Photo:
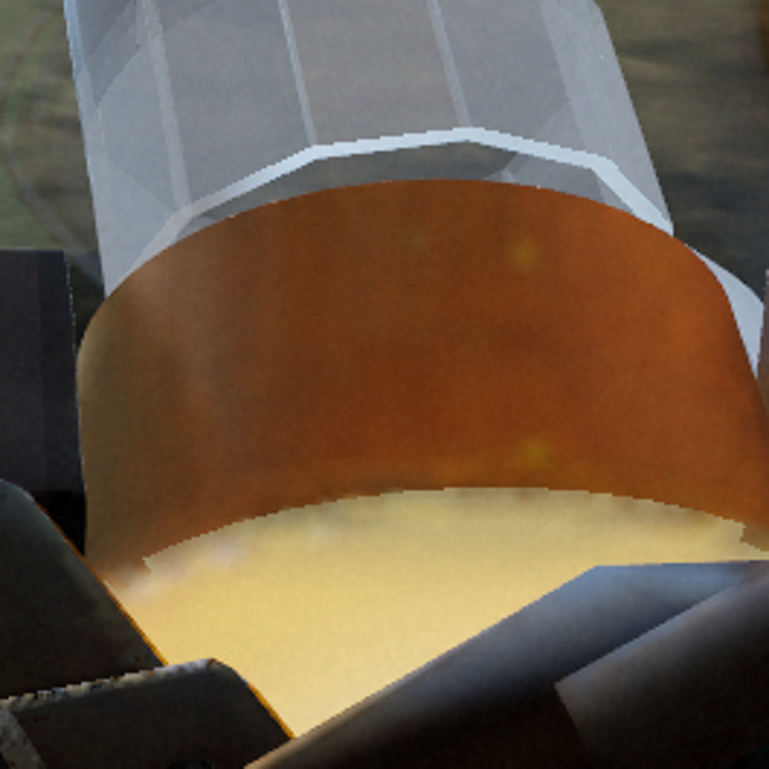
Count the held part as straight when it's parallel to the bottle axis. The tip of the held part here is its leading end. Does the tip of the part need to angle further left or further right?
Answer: Further left
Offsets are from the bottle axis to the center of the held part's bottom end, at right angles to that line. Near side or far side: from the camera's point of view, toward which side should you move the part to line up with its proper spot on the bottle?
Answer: Far side
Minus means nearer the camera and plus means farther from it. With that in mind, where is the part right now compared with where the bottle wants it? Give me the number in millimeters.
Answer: -1.7 mm
